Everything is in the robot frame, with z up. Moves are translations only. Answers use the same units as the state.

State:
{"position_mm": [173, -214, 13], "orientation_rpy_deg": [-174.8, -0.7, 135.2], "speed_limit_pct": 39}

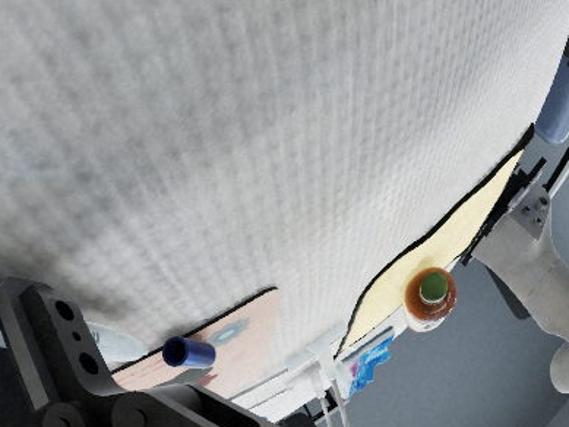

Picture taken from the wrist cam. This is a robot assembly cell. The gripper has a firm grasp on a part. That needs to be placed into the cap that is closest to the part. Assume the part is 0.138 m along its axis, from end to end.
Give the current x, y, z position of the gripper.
[173, -214, 13]
